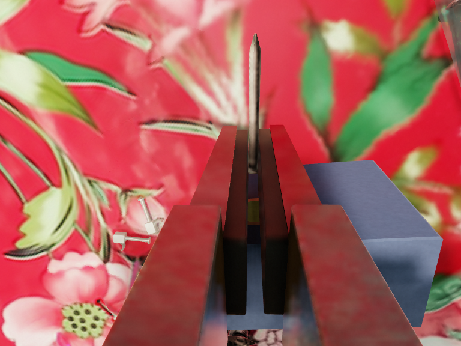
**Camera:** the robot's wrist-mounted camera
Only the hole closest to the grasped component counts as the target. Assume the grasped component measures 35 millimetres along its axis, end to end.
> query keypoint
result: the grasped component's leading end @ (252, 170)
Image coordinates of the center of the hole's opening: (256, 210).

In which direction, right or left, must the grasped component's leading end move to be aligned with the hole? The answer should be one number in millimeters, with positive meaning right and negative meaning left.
0
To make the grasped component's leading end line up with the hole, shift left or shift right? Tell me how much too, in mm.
0 mm
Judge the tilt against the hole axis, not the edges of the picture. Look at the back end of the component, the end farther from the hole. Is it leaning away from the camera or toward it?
Toward it
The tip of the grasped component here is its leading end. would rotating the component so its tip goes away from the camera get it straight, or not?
no
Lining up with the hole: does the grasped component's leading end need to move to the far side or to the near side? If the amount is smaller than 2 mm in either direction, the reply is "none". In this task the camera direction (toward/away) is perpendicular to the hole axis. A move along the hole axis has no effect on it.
Near side
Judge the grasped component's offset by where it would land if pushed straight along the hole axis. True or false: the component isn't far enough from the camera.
False
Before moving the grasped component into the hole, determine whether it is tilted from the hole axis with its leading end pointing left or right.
Left
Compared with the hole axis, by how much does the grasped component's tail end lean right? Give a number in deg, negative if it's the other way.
4.5
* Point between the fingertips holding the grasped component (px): (252, 154)
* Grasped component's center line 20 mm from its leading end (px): (254, 99)
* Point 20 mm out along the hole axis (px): (251, 138)
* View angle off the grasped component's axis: 57.9 deg
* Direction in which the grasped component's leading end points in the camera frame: [0.02, 0.84, 0.54]
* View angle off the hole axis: 56.8 deg
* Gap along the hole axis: 8 mm
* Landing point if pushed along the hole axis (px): (254, 194)
